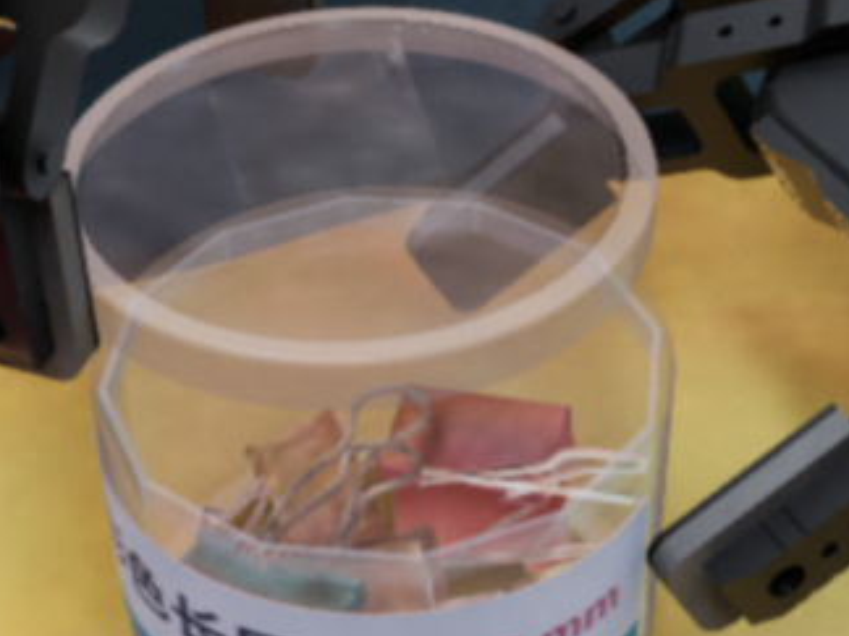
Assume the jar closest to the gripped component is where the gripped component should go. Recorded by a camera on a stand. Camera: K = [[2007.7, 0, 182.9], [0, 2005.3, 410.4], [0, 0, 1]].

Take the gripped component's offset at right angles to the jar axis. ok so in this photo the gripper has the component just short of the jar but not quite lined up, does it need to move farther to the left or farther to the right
farther to the right

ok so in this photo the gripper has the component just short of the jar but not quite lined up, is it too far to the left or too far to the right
too far to the left

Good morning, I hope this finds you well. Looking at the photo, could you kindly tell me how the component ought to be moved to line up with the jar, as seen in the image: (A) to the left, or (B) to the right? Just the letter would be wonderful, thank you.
B

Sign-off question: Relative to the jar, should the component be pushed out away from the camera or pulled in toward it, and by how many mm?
In toward the camera, 23.8 mm

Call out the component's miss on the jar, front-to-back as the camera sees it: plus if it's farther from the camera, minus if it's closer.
+23.8 mm

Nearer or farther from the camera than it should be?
farther
